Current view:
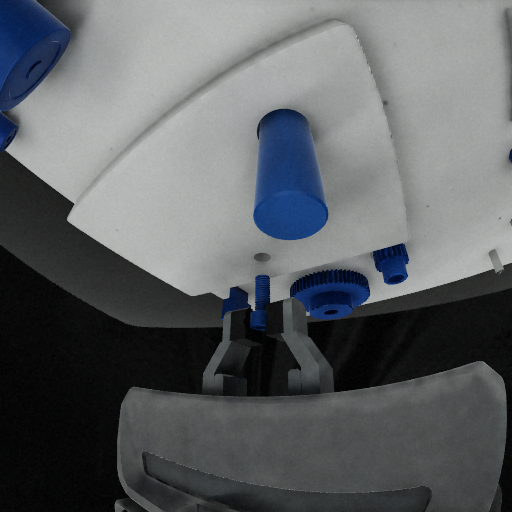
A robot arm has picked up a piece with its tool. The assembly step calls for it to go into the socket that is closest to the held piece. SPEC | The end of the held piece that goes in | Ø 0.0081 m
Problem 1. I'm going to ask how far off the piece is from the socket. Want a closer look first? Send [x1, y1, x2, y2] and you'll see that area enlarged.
[200, 240, 300, 340]
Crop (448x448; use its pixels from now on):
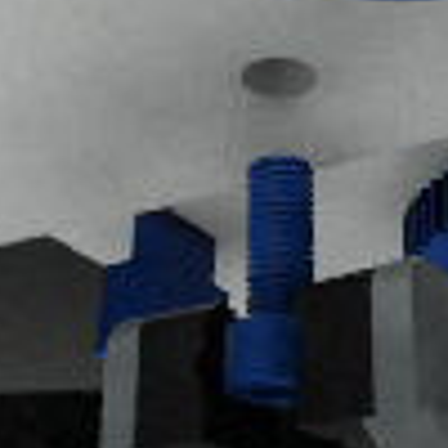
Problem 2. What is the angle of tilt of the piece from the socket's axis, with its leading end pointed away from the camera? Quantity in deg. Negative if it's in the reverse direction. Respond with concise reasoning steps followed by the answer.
If it were straight, the piece would be seen about 62° from end-on
It's seen about 66° from end-on
Its back end leans 66 - 62 = 4° farther from the camera, so its leading end points closer to the camera
=> -4
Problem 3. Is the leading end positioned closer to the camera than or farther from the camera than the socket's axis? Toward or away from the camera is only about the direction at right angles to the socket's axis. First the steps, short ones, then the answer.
Leading end at [280, 168], socket at [279, 79]
Gap along the axis ≈ 6.3 mm
Pushed straight in, it lands at [282, 124]
Its miss has a component of 44.8 px farther from the camera
Scale that way ≈ 4.22 px/mm
Offset = 44.8 / 4.22 = 10.6 mm
=> farther
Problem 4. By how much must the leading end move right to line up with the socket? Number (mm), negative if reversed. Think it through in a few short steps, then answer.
Leading end at [280, 168], socket at [279, 79]
Gap along the axis ≈ 6.3 mm
Pushed straight in, it lands at [282, 124]
Its miss has a component of 4.2 px right
Scale that way ≈ 8.22 px/mm
Offset = 4.2 / 8.22 = 0.5 mm
=> -0.5
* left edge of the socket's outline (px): [241, 78]
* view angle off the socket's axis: 58°
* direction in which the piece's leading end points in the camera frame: [0.00, -0.87, 0.49]
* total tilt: 4°
